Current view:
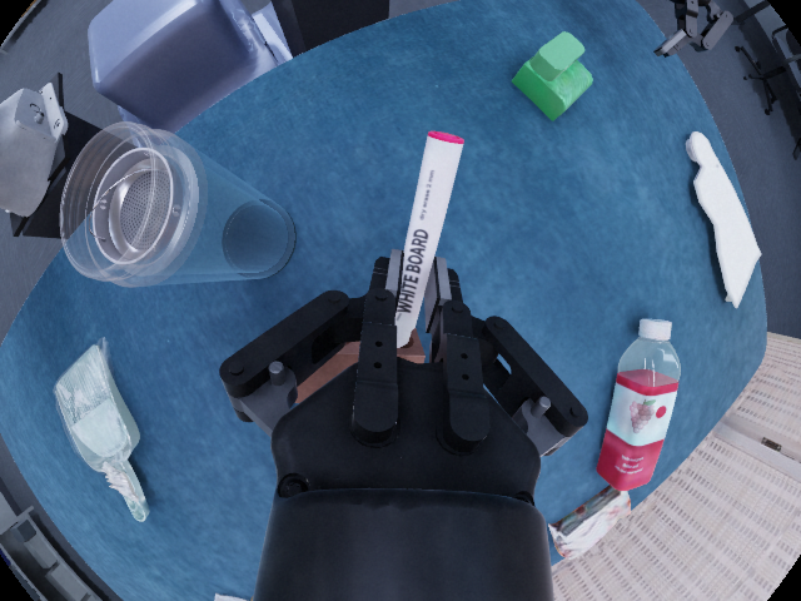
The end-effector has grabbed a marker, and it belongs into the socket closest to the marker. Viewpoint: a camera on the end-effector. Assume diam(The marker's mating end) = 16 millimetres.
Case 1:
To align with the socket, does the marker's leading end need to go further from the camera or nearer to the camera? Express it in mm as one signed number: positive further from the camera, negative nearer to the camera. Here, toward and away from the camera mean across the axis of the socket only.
7
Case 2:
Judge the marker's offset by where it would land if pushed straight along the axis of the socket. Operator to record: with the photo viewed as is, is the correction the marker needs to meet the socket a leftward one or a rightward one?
Rightward
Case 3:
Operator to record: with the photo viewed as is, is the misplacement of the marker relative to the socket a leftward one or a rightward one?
Leftward
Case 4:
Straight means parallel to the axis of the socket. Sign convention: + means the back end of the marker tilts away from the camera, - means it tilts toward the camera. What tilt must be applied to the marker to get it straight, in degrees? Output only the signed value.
+7
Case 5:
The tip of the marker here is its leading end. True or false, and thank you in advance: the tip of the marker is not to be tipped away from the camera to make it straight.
True
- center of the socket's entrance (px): [401, 339]
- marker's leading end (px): [397, 344]
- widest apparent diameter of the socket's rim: 26 px
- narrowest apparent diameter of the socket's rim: 16 px
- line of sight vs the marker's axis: 44°
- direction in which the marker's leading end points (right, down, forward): [-0.17, 0.77, 0.61]
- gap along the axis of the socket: 1 mm
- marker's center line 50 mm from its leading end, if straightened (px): [413, 275]
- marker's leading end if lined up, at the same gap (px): [401, 338]
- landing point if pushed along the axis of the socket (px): [396, 346]
